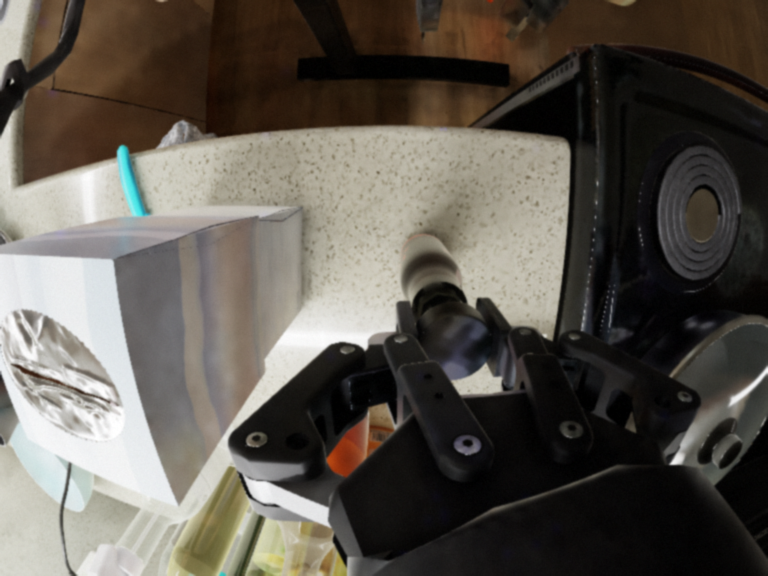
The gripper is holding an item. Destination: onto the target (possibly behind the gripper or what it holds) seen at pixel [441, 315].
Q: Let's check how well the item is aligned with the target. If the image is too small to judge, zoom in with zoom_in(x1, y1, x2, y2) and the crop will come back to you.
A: zoom_in(380, 220, 520, 360)
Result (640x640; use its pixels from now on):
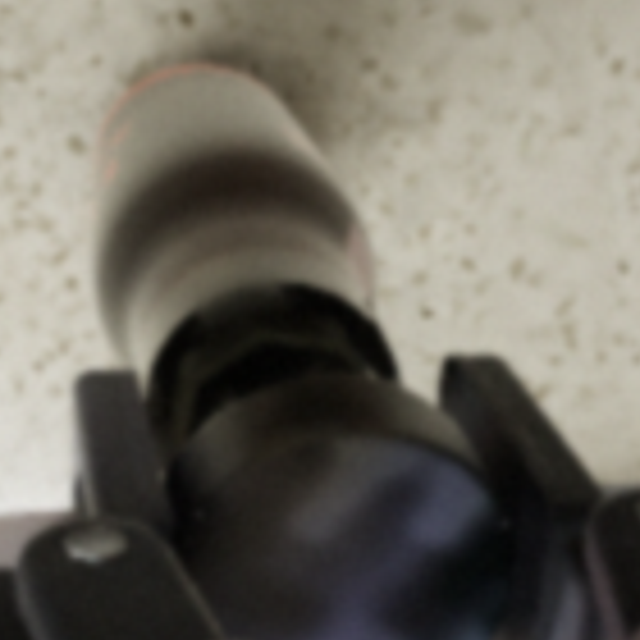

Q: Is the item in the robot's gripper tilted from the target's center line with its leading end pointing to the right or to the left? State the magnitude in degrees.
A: left, 1°

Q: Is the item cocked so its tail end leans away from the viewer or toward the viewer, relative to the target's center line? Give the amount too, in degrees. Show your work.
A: If it were straight, the item would be seen about 25° from end-on
It's seen about 33° from end-on
Its tail end leans 33 - 25 = 8° away from the viewer, so its leading end points toward the viewer
Answer: away, 8°

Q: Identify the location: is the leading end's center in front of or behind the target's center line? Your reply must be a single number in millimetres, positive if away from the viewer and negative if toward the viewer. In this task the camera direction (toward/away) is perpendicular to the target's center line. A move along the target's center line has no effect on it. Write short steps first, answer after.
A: Leading end at (317, 523), target at (282, 435)
Gap along the axis ≈ 39.8 mm
Pushed straight on, it lands at (274, 387)
Its miss has a component of 48.3 px toward the viewer
Scale that way ≈ 7.93 px/mm
Offset = 48.3 / 7.93 = 6.1 mm
Answer: -6.1

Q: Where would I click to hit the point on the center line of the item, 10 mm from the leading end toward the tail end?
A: (338, 581)

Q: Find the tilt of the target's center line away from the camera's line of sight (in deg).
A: 22°

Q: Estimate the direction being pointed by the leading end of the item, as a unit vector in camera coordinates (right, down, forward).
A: [-0.03, -0.40, 0.91]

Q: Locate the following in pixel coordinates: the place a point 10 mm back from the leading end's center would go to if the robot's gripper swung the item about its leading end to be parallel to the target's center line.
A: (332, 568)

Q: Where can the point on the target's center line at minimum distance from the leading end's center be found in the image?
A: (327, 580)
